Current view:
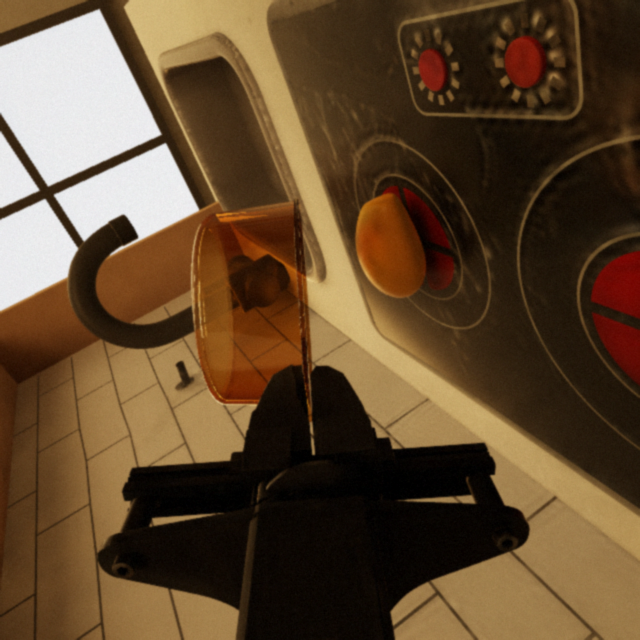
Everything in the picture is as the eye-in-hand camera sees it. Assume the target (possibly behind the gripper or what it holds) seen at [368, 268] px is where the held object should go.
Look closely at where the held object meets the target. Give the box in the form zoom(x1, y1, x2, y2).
zoom(140, 150, 470, 480)
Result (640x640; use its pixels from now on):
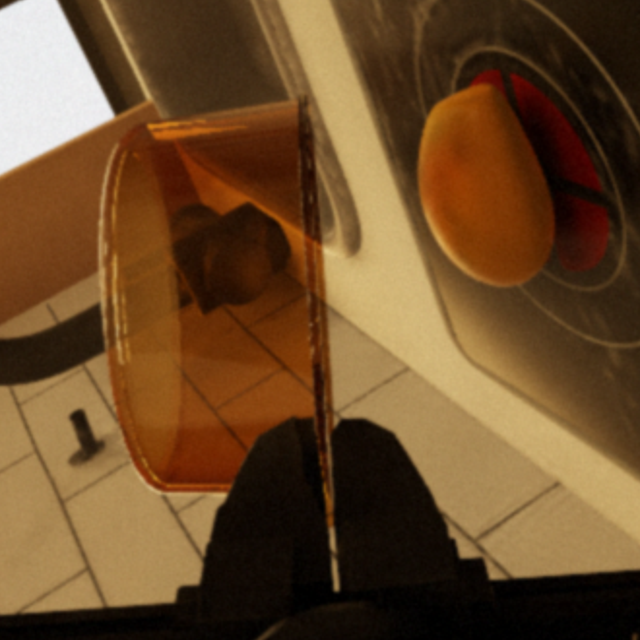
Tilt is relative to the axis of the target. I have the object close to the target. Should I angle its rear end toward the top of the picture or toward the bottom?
Bottom
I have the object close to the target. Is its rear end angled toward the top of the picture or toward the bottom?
Top
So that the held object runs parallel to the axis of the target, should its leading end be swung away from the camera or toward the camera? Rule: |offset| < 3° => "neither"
away
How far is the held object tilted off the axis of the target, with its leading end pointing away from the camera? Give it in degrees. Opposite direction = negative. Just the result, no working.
-15
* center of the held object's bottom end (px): [322, 298]
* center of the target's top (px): [442, 229]
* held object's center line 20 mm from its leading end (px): [228, 304]
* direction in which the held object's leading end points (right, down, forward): [1.00, -0.07, 0.00]
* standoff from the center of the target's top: 31 mm
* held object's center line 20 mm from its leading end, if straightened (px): [242, 345]
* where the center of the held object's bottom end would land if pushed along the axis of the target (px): [442, 227]
